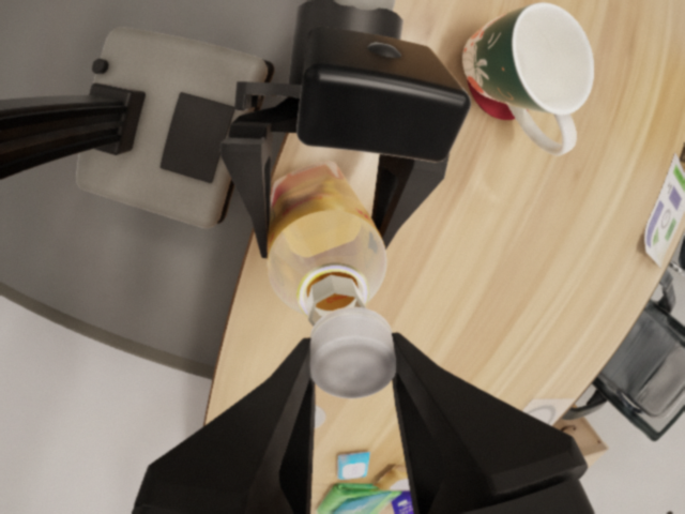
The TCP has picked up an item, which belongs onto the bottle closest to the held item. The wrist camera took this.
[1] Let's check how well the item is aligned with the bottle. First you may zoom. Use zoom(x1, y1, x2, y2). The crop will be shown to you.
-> zoom(270, 280, 410, 420)
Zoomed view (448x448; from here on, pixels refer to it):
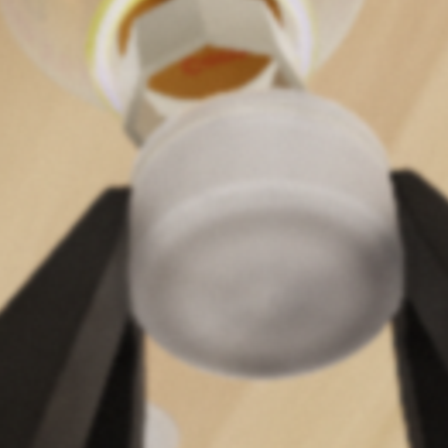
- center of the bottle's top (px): [217, 114]
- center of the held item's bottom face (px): [261, 196]
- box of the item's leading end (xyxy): [128, 87, 392, 289]
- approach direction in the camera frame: [-0.14, -0.42, 0.90]
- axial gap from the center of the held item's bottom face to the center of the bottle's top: 16.7 mm
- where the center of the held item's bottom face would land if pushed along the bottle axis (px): [240, 112]
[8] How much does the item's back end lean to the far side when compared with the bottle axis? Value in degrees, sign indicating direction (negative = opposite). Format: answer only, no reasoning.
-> -1
